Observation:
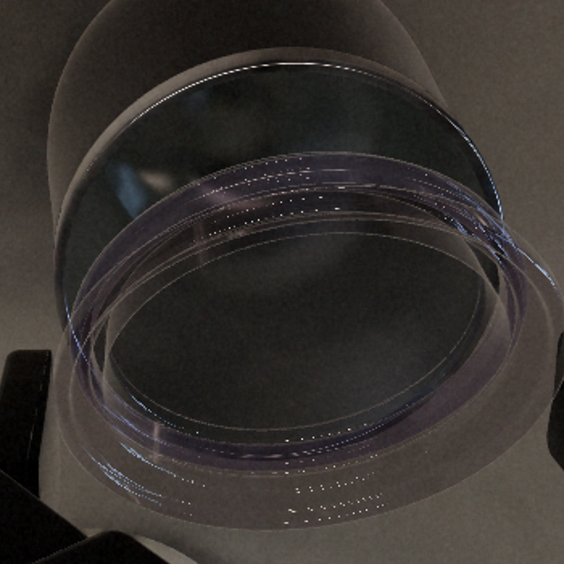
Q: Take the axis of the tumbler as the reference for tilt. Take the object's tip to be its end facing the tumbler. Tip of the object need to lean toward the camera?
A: No
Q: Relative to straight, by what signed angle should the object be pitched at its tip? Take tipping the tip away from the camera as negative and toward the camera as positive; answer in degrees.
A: -18°
